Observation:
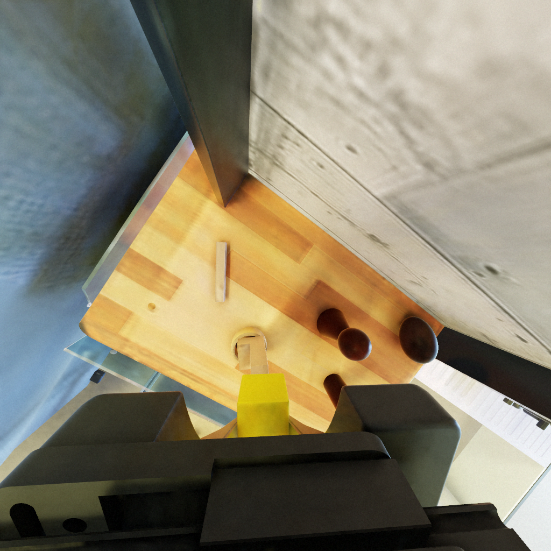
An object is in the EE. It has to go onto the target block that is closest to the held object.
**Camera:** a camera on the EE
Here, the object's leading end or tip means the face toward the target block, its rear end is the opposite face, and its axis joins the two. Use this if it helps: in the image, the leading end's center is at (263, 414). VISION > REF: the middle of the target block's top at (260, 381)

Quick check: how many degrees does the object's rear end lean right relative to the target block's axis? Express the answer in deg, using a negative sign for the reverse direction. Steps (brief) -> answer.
Leading end at (263, 414)
10 mm back along its center line: (263, 425)
If it were straight, that would be at (264, 426)
The difference has a component of 1.0 px left
At about 1.56 px/mm, that's 1.0 / 1.56 = 0.6 mm
Its rear end leans asin(0.6 / 10) = 3° that way, so its leading end points right
So: -3
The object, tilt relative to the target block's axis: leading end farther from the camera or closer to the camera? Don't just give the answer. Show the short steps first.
If it were straight, the object would be seen about 43° from end-on
It's seen about 39° from end-on
Its rear end leans 43 - 39 = 4° closer to the camera, so its leading end points farther from the camera
So: Farther
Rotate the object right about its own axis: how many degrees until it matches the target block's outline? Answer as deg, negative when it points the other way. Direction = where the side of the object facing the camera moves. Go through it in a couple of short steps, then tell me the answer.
Across its leading end, its midline runs from (242, 415) to (283, 413)
Matched to the target block, that would run from (242, 416) to (283, 411)
So it's rolled about 4° right
So: -4
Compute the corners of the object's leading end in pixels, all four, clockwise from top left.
(241, 373), (284, 372), (283, 452), (242, 454)
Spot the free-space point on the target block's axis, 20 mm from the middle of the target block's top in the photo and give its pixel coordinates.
(261, 397)
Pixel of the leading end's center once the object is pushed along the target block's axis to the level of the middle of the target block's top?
(260, 380)
